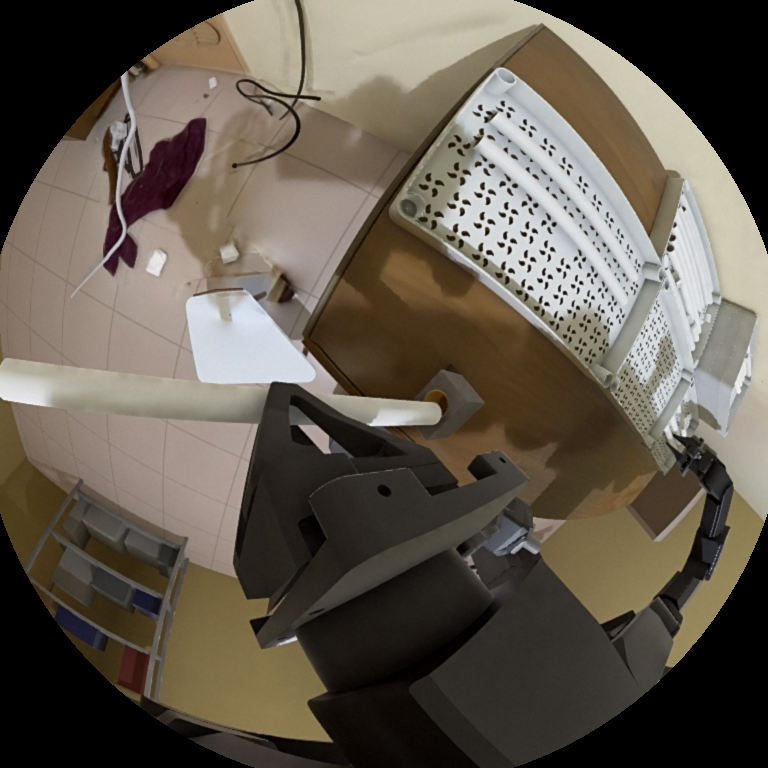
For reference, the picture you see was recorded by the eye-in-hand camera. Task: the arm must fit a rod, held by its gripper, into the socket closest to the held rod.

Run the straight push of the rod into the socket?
No. Tilt the rod's back end 6 deg toward the camera, pivoting on its leading end. Move the rod 7 mm up in the image. Then slide it straight in.
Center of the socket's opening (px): (435, 404)
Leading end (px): (432, 413)
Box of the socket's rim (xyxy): [424, 390, 447, 418]
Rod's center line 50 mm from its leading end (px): (385, 412)
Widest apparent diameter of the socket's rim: 27 px
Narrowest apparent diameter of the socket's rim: 24 px
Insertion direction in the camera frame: [0.65, 0.09, 0.76]
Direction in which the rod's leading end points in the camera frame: [0.73, 0.09, 0.68]
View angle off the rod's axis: 37 deg
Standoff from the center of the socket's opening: 5 mm
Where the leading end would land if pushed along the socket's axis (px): (435, 413)
